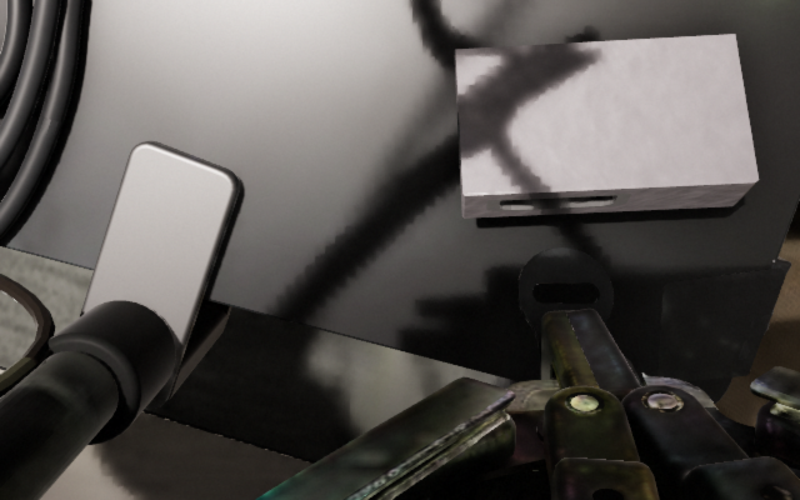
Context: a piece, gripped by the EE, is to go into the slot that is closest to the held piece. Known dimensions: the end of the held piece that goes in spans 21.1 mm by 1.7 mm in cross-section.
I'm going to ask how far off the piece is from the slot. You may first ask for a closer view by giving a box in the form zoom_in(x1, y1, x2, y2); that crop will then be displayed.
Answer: zoom_in(450, 90, 700, 340)
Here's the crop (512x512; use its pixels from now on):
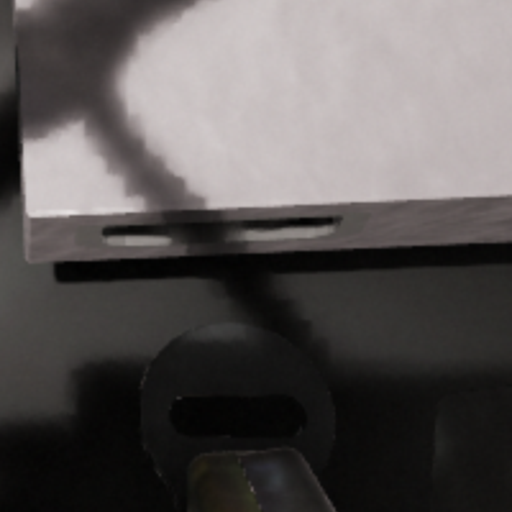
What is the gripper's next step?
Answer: Roll the piece 8° counterclockwise, as seen from its tail end. Move the piece 0.0024 m farther from the camera. Then guide it straight in.
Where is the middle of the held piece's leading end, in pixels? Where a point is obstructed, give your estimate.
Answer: [228, 322]
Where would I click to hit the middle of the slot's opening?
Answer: [219, 232]
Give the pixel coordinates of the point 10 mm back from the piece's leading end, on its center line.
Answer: [234, 411]
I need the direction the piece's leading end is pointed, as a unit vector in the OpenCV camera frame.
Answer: [-0.01, -0.95, 0.30]
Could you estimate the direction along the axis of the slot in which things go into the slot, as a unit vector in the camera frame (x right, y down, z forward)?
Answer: [-0.02, -0.96, 0.29]
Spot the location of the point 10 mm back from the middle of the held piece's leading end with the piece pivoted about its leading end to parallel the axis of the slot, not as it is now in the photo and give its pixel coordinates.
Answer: [235, 412]
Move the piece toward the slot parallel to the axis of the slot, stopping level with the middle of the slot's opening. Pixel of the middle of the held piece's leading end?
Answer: [219, 224]
